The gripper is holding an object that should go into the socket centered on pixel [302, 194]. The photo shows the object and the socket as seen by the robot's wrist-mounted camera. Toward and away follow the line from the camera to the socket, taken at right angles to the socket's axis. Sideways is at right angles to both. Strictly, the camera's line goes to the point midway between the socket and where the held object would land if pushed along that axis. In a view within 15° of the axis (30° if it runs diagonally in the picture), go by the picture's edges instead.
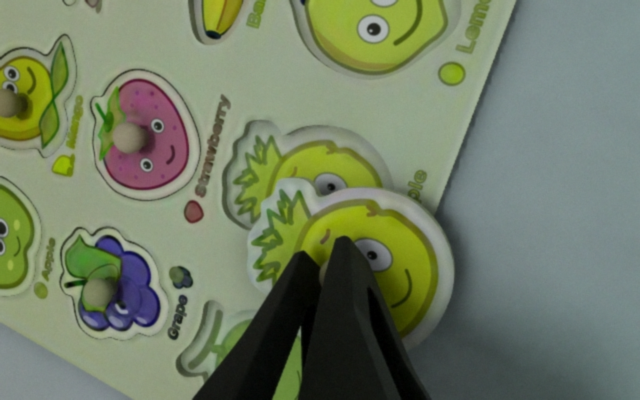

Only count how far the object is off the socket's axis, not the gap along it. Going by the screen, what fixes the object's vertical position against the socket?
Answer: Bring it higher

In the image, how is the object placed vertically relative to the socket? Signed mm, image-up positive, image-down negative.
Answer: -26.5 mm

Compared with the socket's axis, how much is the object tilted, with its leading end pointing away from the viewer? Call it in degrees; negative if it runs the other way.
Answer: 0

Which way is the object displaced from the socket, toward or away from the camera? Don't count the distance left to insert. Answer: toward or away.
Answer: toward

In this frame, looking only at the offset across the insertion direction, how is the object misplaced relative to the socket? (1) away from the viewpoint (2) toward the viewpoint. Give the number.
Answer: 2
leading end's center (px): [345, 262]
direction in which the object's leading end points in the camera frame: [0.33, -0.14, 0.94]
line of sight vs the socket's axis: 22°
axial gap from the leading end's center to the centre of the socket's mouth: 18.7 mm
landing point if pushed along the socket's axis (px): [360, 248]
